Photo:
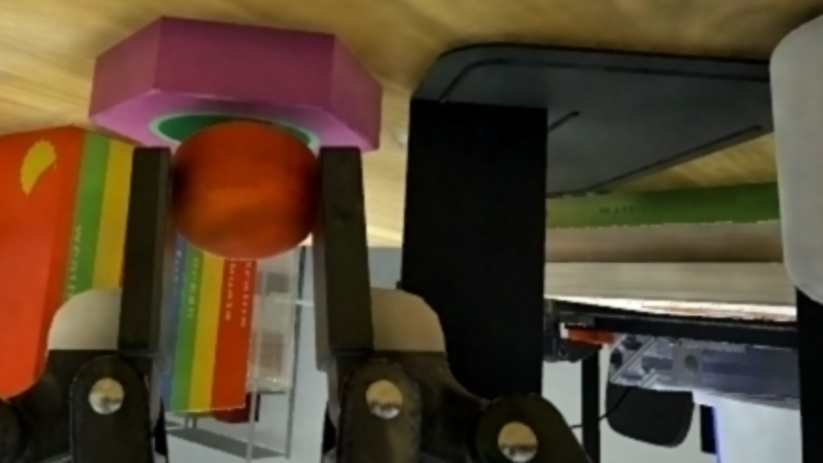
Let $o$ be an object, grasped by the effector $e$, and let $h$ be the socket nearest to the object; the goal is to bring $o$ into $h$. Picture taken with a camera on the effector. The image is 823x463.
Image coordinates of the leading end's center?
[244, 168]

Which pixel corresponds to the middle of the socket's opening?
[234, 135]

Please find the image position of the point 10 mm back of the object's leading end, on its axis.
[242, 209]

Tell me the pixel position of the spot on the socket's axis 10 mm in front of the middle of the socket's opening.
[229, 178]

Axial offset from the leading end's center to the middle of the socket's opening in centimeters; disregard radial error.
1.11 cm

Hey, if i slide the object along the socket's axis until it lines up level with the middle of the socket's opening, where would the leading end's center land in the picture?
[249, 115]

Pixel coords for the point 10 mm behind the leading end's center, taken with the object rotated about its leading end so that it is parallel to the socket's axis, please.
[240, 218]

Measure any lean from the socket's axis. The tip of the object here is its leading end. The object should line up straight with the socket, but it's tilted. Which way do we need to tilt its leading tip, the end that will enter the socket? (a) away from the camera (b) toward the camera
b

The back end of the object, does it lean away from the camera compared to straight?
No

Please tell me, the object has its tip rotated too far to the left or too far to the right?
Too far to the left.

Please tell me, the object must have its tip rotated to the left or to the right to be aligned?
To the right.

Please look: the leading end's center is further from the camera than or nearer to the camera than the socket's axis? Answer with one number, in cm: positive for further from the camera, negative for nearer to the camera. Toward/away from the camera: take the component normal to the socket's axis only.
-1.95

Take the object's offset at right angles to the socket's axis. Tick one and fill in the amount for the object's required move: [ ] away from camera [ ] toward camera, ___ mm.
Away from camera, 19.5 mm
